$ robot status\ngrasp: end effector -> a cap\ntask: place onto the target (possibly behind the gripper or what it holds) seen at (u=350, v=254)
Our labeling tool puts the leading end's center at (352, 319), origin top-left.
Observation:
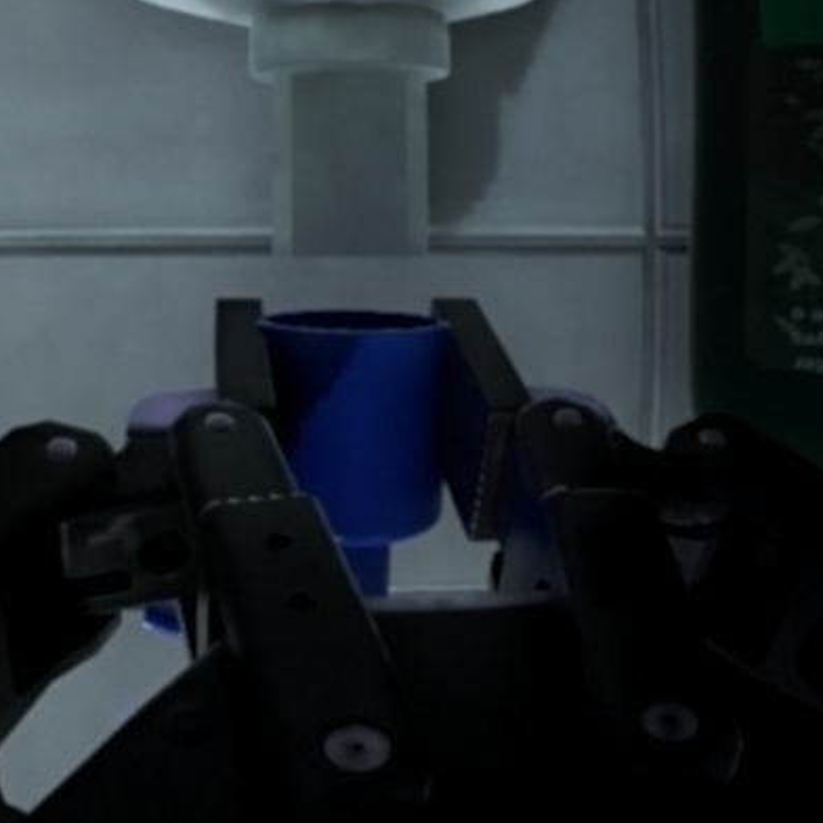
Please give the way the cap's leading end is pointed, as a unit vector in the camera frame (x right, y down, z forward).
[0.00, -1.00, -0.08]

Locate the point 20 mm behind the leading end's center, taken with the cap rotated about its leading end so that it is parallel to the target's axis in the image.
(350, 450)

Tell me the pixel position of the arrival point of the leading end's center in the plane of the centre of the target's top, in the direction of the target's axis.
(352, 257)

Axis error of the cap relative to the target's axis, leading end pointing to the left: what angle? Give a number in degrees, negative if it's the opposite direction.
-1

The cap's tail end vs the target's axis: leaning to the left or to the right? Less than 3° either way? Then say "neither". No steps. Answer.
neither

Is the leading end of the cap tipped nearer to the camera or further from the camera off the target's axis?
nearer

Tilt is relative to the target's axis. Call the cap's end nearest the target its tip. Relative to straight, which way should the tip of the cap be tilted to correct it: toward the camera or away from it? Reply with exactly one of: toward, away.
away

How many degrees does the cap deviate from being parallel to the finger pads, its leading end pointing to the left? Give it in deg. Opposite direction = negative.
0
